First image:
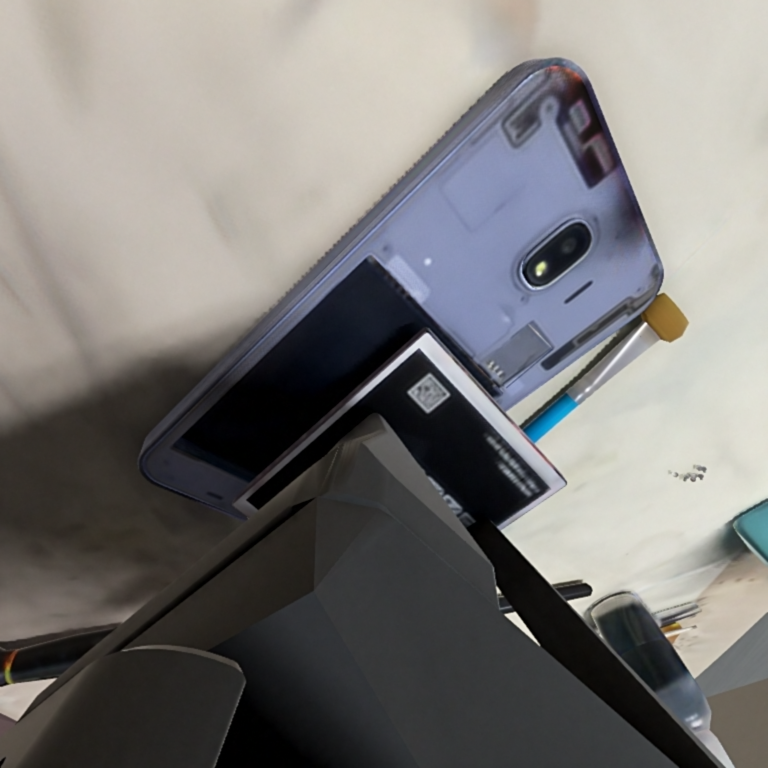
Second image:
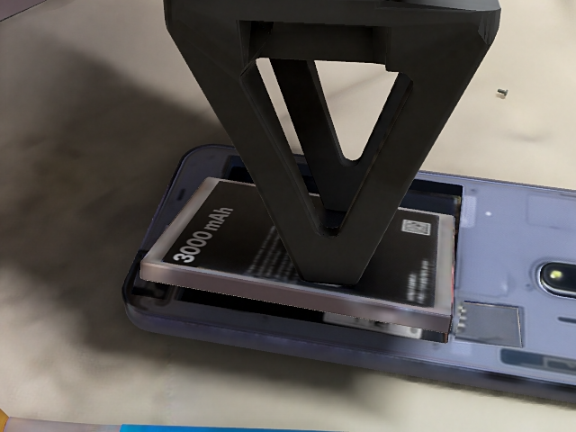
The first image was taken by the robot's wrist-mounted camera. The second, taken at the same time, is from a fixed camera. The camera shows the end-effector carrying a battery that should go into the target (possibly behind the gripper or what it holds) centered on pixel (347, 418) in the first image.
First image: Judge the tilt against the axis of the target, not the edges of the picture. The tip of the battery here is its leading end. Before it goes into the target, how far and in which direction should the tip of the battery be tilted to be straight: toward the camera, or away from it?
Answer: 19° toward the camera

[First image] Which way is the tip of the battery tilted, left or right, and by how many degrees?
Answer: Right, 10 degrees

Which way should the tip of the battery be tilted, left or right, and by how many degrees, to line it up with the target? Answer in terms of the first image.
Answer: Left, 10 degrees

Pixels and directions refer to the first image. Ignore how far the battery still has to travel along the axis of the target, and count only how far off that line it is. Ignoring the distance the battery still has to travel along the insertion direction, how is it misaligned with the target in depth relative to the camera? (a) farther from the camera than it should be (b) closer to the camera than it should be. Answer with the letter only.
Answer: a

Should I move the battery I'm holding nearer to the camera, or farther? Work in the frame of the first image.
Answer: I should move it nearer.

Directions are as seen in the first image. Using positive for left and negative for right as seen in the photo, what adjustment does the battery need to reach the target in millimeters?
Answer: +9.5 mm

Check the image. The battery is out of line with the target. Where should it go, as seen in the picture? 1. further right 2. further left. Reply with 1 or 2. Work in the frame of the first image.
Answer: 2
